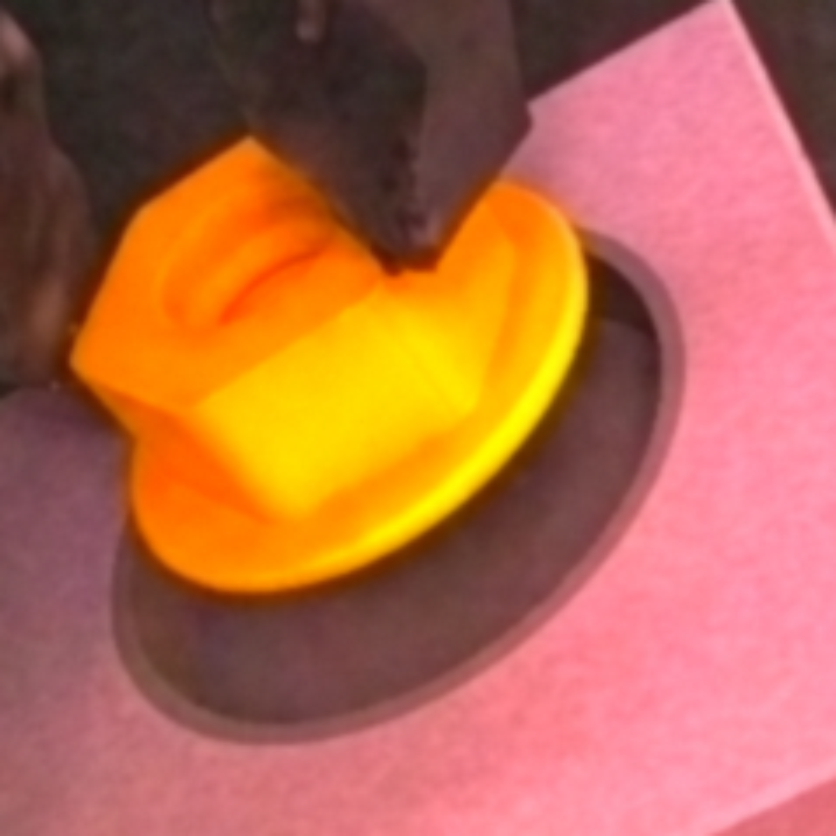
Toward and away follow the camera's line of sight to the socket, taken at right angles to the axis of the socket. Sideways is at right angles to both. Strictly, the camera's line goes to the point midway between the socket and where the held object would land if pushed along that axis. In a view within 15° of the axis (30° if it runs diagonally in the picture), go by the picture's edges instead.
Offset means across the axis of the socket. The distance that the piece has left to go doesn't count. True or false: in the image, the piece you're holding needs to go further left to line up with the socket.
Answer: True
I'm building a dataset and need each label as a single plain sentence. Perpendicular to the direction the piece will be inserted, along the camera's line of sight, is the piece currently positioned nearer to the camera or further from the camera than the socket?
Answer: It is positioned further from the camera.
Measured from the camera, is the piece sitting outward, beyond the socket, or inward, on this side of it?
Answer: Outward
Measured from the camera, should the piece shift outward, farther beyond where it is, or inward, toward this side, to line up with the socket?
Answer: Inward
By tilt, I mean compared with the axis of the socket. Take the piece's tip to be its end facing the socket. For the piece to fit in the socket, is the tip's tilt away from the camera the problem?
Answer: No
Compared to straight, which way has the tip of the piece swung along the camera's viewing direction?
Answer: Toward the camera
